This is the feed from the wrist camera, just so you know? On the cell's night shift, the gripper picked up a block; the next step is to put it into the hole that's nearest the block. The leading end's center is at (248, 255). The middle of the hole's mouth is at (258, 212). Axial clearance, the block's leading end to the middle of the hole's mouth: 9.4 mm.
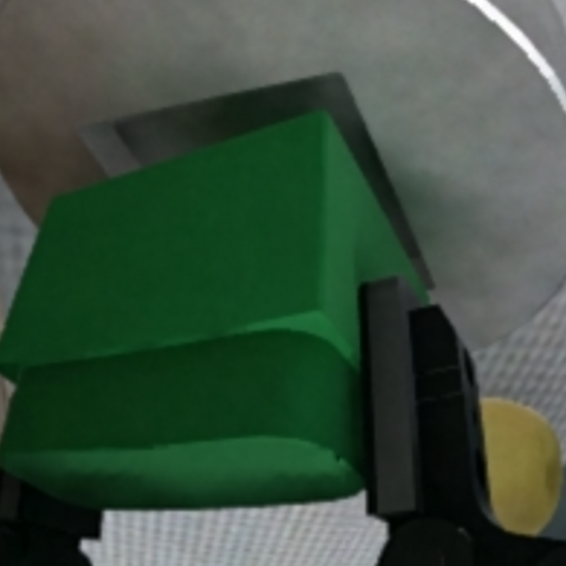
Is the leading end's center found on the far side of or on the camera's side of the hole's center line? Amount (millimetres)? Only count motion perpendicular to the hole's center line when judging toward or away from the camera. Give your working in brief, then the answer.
Leading end at (248, 255), hole at (258, 212)
Gap along the axis ≈ 9.4 mm
Pushed straight in, it lands at (260, 222)
Its miss has a component of 8.7 px away from the camera
Scale that way ≈ 2.79 px/mm
Offset = 8.7 / 2.79 = 3.1 mm
Answer: Far side, 3.1 mm

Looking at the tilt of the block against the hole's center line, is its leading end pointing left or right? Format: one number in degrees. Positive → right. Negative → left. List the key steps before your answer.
Leading end at (248, 255)
50 mm back along its center line: (221, 480)
If it were straight, that would be at (168, 471)
The difference has a component of 51.9 px right
At about 5.8 px/mm, that's 51.9 / 5.8 = 8.9 mm
Its rear end leans asin(8.9 / 50) = 10° that way, so its leading end points left
Answer: -10

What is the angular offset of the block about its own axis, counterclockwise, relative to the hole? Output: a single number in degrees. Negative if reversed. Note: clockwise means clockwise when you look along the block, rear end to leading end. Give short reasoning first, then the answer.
Across its leading end, its midline runs from (131, 282) to (387, 219)
Matched to the hole, that would run from (129, 280) to (388, 222)
So it's rolled about 2° counterclockwise
Answer: +2

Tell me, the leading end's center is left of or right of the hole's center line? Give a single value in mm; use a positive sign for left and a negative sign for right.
-1.1

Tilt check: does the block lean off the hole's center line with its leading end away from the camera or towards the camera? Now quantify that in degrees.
Away, 4°

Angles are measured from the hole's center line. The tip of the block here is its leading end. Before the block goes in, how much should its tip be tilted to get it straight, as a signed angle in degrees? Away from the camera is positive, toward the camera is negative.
-4°

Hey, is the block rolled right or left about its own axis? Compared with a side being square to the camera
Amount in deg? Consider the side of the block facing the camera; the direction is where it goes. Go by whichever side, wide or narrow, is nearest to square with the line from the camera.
Left, 32°

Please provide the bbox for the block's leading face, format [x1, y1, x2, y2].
[48, 108, 430, 347]

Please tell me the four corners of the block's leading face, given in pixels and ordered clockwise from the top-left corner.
(48, 198), (325, 108), (430, 300), (199, 347)

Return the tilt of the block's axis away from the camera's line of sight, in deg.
53°

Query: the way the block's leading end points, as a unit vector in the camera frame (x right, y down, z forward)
[0.08, -0.65, 0.75]

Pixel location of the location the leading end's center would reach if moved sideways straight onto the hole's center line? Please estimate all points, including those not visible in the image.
(246, 245)
